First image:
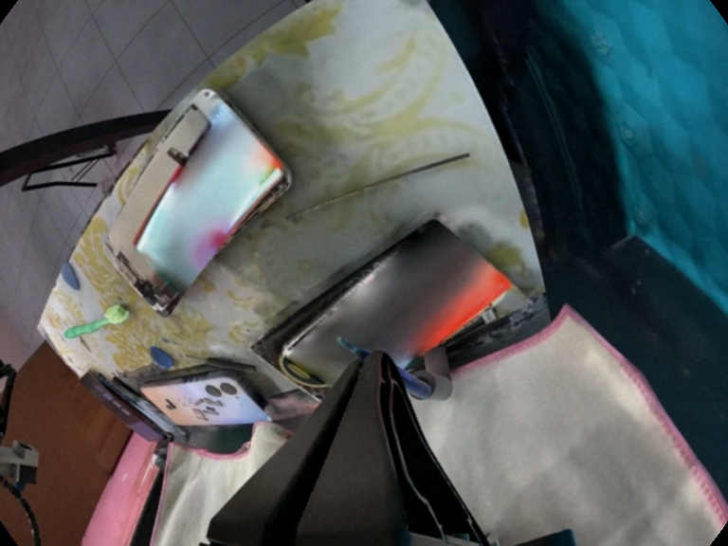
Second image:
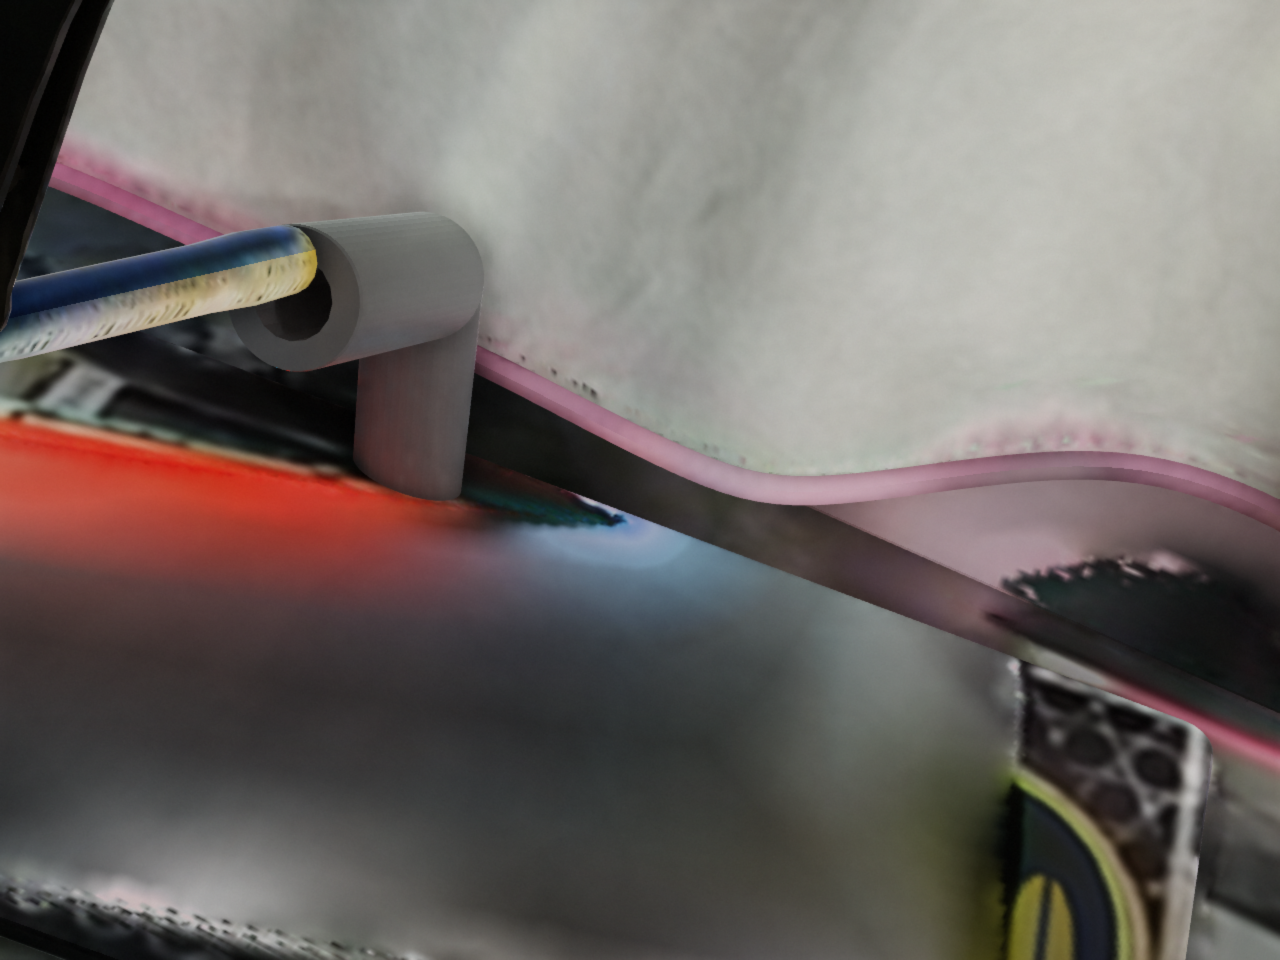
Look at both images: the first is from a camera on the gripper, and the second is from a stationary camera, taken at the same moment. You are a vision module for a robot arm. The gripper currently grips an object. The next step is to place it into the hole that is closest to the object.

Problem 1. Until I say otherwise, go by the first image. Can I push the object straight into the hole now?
No. Swing the object's rear end 6.9° toward the bottom of the picture, pivoting on its leading end. Shift the object 3.2 mm toward the top of the picture and 3.3 mm to the far side. Then slide it straight in.
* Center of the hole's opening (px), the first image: (420, 385)
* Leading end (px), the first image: (424, 391)
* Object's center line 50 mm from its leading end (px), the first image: (389, 370)
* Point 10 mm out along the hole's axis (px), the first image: (414, 383)
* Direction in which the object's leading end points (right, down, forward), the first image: [0.45, 0.50, 0.74]
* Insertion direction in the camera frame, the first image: [0.50, 0.40, 0.77]
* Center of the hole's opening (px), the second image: (292, 298)
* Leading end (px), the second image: (287, 259)
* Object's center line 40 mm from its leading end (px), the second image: (69, 308)
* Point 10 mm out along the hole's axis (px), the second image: (253, 305)
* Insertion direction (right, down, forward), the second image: [0.28, -0.16, 0.95]
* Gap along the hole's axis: 1.7 mm
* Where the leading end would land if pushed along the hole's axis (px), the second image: (293, 258)
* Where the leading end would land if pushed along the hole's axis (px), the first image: (425, 391)
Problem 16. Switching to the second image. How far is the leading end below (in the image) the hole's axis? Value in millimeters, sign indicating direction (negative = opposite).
-4.5
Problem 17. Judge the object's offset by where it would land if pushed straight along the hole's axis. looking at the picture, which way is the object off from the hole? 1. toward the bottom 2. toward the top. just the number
2
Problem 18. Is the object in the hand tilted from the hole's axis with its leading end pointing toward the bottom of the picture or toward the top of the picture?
Up
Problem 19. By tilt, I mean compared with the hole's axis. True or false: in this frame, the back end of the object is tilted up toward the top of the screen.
False
